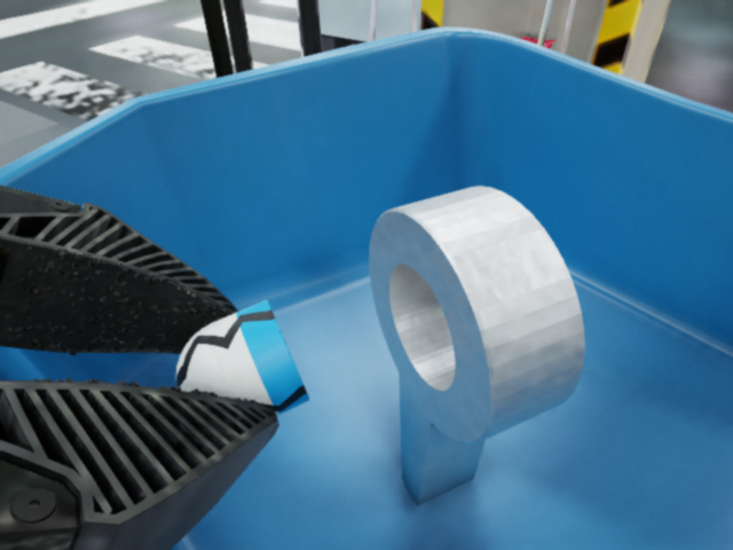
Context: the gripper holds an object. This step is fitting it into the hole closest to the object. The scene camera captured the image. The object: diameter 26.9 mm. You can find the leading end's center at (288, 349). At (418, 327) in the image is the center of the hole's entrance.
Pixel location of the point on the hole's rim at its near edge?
(445, 319)

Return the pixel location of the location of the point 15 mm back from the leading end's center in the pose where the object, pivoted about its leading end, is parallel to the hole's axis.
(228, 370)

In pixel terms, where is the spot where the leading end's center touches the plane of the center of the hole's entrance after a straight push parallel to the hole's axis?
(397, 311)

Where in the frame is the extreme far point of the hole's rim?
(397, 333)

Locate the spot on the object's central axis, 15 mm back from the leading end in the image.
(231, 375)

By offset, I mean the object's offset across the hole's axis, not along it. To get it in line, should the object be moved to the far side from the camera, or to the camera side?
To the camera side, 11 mm.

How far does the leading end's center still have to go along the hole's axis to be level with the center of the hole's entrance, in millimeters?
31 mm

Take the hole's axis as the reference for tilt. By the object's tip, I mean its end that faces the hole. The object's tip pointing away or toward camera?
toward

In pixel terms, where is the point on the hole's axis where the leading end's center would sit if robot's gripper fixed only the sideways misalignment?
(301, 369)

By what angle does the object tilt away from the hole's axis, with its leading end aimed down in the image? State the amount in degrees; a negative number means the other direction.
-5

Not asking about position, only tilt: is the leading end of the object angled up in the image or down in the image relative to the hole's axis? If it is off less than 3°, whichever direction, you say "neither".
Up

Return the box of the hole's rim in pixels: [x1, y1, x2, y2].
[389, 263, 455, 390]
